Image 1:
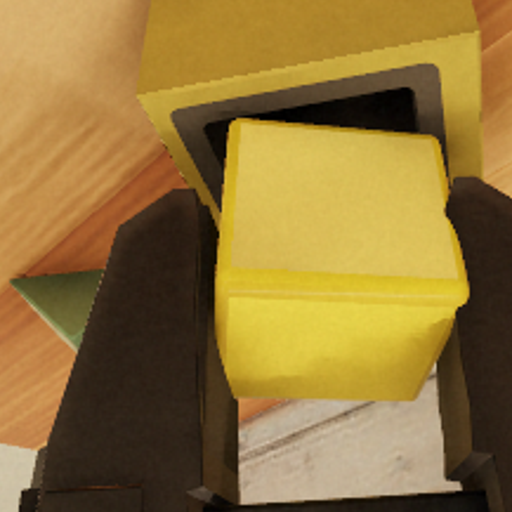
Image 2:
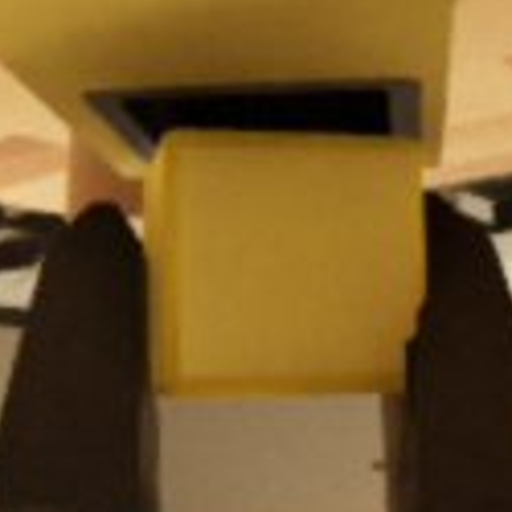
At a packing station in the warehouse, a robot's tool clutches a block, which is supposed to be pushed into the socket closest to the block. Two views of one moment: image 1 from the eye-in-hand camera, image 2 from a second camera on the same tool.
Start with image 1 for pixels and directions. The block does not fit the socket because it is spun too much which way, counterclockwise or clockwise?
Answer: clockwise
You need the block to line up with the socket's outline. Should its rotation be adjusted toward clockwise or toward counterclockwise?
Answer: It should be adjusted toward counterclockwise.
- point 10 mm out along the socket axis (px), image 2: (267, 209)
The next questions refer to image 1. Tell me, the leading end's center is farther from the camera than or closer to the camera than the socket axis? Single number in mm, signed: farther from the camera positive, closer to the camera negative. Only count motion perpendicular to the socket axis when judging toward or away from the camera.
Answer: 0
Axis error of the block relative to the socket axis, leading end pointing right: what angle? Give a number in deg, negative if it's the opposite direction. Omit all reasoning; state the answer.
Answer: 1.0
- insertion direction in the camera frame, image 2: [-0.02, -0.98, 0.19]
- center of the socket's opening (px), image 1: (326, 173)
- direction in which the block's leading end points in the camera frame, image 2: [-0.03, -0.99, 0.13]
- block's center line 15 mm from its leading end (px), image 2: (273, 275)
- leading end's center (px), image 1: (324, 190)
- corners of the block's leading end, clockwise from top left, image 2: (164, 124), (423, 133), (354, 178), (142, 173)
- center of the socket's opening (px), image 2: (267, 131)
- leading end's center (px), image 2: (271, 154)
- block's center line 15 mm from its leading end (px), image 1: (327, 266)
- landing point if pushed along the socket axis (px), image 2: (271, 130)
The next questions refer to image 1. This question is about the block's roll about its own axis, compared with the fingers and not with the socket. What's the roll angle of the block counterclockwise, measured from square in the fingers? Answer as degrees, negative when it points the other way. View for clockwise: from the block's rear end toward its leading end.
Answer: -10.3
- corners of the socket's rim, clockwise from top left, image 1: (200, 124), (414, 85), (431, 214), (258, 242)
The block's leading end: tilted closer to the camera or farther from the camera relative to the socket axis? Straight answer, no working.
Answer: farther
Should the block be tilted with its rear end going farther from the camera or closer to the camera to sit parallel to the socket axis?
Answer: farther
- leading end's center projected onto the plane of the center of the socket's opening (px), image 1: (323, 175)
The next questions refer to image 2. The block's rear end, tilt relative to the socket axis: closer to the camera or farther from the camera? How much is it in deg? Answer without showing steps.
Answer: 3.4 deg farther
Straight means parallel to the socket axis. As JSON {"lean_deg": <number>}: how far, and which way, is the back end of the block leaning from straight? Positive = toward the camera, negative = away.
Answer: {"lean_deg": -3.4}
